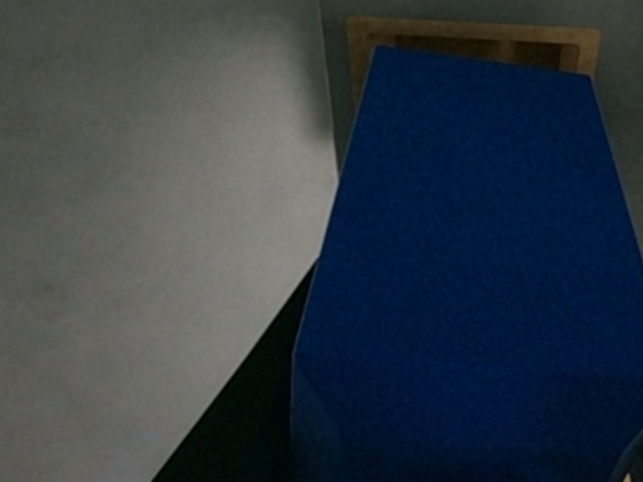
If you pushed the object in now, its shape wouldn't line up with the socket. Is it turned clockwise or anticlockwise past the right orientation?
It's turned clockwise past it.

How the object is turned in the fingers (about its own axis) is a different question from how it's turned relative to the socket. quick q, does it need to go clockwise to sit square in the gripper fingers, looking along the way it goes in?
no

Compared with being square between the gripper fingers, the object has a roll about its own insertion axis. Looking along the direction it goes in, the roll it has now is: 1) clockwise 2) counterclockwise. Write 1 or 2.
1

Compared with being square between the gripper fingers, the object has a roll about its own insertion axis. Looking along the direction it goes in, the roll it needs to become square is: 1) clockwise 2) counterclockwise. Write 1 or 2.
2

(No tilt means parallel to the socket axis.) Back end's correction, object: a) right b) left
b

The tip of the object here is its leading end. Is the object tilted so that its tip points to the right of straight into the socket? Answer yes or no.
no
